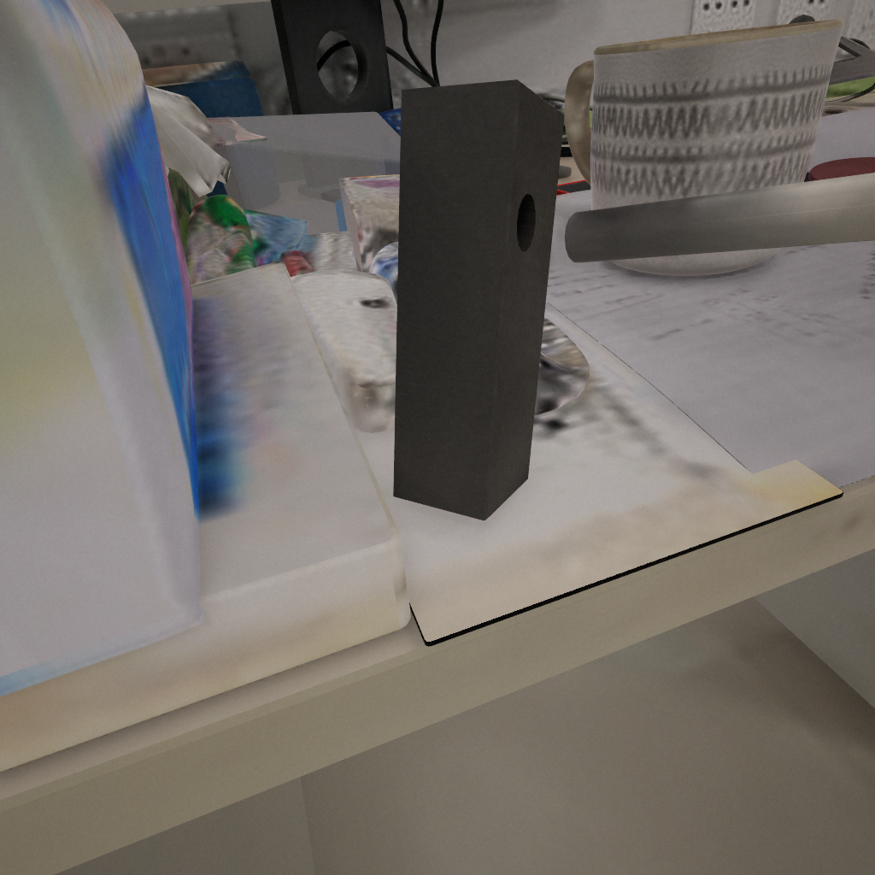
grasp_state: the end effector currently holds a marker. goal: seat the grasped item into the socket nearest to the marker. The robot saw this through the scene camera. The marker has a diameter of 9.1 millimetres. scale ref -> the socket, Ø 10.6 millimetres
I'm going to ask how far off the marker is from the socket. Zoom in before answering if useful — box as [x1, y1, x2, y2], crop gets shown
[460, 70, 790, 400]
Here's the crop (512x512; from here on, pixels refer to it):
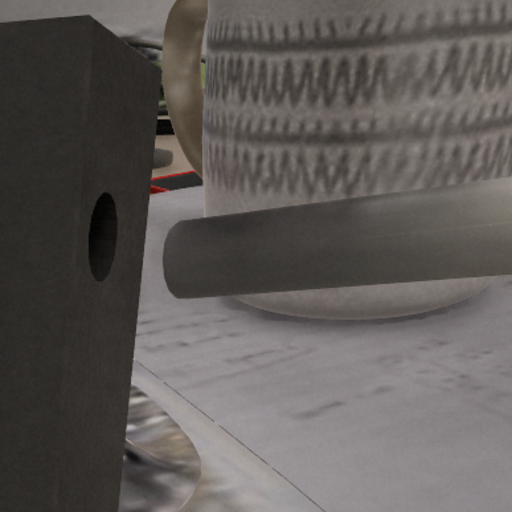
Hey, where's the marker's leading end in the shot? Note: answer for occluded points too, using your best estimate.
x=176, y=261
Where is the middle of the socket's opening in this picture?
x=103, y=237
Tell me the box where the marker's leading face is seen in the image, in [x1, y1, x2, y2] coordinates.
[159, 221, 191, 299]
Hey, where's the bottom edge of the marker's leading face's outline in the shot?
x=176, y=300
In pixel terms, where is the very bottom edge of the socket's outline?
x=99, y=282
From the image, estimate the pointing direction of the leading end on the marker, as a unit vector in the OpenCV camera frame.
[-0.79, -0.11, 0.61]
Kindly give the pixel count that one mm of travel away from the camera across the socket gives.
2.7
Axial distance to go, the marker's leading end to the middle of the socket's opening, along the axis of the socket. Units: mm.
9.5 mm
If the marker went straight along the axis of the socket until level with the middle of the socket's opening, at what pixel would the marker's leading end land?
x=101, y=258
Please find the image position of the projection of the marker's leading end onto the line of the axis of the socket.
x=178, y=239
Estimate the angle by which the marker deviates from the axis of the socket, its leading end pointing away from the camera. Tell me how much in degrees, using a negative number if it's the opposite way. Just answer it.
10
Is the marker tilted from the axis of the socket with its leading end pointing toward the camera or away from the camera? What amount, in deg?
away, 10°
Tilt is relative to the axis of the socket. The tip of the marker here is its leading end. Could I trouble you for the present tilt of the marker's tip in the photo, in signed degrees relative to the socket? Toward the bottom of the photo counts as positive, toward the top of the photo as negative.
+7°
